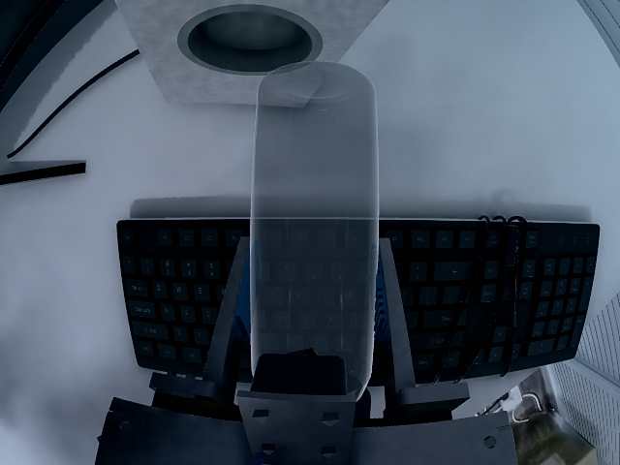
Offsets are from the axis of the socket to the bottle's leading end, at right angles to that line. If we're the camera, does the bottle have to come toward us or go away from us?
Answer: toward us
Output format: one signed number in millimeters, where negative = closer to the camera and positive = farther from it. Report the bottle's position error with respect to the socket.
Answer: 12.1
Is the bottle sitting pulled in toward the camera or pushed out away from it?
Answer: Pushed out away from the camera, 12.1 mm.
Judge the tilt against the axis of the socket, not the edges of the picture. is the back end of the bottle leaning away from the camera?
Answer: no
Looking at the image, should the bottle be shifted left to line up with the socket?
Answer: Yes
